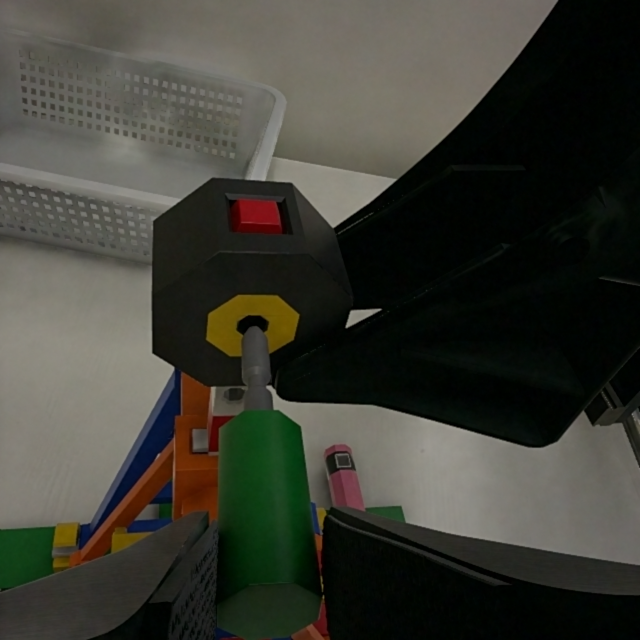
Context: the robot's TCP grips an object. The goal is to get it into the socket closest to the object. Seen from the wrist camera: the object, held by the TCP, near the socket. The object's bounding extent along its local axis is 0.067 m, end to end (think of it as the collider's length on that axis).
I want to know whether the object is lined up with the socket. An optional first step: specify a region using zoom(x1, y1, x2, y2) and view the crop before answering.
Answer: zoom(140, 210, 390, 460)
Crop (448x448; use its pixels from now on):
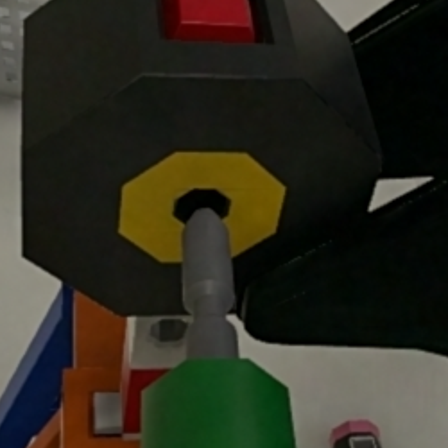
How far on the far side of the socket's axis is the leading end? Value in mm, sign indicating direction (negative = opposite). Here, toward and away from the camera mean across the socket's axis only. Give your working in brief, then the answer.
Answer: Leading end at (204, 216), socket at (202, 209)
Gap along the axis ≈ 7.2 mm
Pushed straight in, it lands at (198, 176)
Its miss has a component of 33.4 px towards the camera
Scale that way ≈ 5.05 px/mm
Offset = 33.4 / 5.05 = 6.6 mm
=> -6.6
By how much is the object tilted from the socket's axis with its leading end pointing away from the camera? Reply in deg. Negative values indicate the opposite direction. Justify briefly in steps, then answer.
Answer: Leading end at (204, 216)
30 mm back along its center line: (213, 385)
If it were straight, that would be at (232, 416)
The difference has a component of 29.0 px towards the camera
At about 4.99 px/mm, that's 29.0 / 4.99 = 5.8 mm
Its tail end leans asin(5.8 / 30) = 11° that way, so its leading end points away from the camera
=> 11
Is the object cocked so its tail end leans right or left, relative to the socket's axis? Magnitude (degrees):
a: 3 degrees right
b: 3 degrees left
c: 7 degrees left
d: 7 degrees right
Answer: b
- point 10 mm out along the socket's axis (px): (209, 265)
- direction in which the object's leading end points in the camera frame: [-0.12, -0.59, 0.80]
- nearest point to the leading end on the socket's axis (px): (207, 249)
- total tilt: 12 degrees
